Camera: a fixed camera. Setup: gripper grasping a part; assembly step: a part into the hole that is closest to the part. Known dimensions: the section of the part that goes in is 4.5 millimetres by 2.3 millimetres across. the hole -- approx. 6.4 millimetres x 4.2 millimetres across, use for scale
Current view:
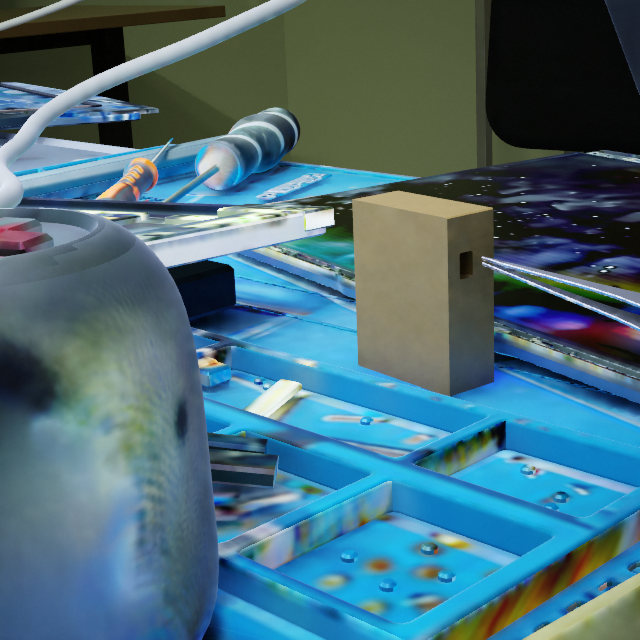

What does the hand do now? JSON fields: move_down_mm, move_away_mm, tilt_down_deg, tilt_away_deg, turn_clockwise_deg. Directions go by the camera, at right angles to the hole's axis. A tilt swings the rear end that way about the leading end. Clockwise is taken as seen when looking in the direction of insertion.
{"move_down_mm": 1.8, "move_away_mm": -1.3, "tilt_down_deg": -4, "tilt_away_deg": -7, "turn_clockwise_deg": 9}
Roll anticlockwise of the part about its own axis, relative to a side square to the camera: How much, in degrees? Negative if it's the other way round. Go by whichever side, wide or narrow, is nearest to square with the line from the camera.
32
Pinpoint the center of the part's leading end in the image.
[482, 260]
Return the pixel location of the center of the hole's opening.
[466, 265]
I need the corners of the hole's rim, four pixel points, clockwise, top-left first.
[459, 253], [472, 250], [472, 276], [459, 279]
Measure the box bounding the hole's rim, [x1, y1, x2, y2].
[459, 250, 472, 279]
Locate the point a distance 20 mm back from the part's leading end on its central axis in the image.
[551, 282]
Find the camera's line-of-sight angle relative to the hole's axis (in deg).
46
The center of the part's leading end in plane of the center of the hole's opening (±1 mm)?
no
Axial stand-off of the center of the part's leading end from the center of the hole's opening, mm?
3.6 mm
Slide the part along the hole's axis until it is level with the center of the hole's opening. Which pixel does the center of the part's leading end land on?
[471, 258]
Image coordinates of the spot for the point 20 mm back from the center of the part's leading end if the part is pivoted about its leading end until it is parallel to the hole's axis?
[546, 275]
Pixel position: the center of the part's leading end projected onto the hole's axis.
[477, 267]
